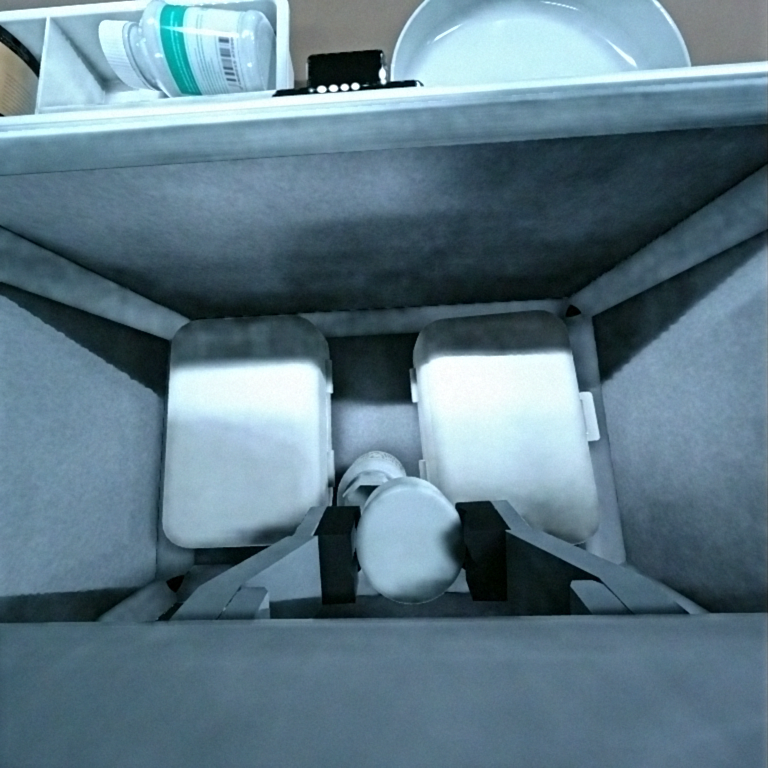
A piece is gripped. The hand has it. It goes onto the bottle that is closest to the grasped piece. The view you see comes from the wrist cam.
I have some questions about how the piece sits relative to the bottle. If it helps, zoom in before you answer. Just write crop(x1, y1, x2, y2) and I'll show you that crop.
crop(290, 400, 530, 640)
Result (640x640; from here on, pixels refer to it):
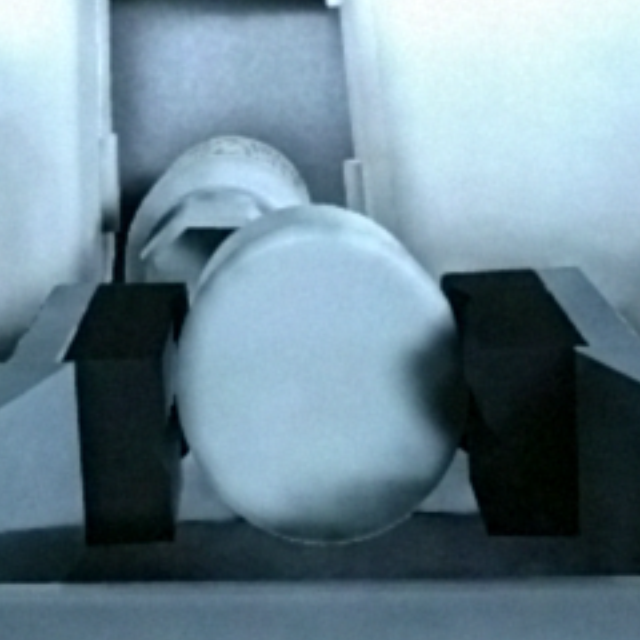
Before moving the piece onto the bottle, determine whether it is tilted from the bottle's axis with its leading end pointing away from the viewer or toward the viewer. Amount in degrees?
away, 4°
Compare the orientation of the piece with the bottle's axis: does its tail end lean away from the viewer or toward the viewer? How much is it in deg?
toward, 4°
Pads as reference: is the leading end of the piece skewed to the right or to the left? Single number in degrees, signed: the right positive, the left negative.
-2
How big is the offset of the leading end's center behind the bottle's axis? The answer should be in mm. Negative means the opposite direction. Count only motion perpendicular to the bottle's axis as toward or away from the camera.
-2.5
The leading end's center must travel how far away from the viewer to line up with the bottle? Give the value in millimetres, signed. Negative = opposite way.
2.5
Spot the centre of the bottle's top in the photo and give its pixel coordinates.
(214,299)
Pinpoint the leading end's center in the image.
(312,334)
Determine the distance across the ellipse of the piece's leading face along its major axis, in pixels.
270 px
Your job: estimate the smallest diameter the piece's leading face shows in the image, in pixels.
249 px
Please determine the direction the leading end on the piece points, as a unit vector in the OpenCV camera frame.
[0.02, 0.19, 0.98]
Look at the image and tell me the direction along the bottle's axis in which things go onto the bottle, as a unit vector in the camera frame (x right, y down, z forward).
[0.03, 0.12, 0.99]
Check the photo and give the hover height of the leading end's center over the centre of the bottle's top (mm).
17.6 mm
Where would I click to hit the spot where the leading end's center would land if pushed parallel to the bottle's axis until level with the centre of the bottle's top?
(305,285)
